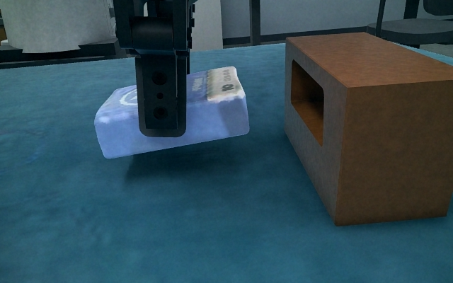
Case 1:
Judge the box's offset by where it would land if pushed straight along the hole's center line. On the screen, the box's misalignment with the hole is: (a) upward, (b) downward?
(a) upward

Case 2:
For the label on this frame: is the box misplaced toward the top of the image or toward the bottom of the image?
Top

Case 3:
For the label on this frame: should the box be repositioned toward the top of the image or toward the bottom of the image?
Bottom

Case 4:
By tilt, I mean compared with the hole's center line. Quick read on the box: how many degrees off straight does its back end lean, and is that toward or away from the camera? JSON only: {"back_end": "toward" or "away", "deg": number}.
{"back_end": "away", "deg": 3}

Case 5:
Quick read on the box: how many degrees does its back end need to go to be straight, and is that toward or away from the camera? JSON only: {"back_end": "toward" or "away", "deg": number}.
{"back_end": "toward", "deg": 3}

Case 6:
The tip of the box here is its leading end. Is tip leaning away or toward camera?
toward

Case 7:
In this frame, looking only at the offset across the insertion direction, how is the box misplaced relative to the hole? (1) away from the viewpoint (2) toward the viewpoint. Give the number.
1

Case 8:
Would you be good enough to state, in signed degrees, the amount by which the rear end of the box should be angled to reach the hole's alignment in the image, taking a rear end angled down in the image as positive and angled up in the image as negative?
-7°

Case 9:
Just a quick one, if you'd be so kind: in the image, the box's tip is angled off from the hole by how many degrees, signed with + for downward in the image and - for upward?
-7°

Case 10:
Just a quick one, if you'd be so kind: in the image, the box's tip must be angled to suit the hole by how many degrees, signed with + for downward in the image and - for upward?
+7°
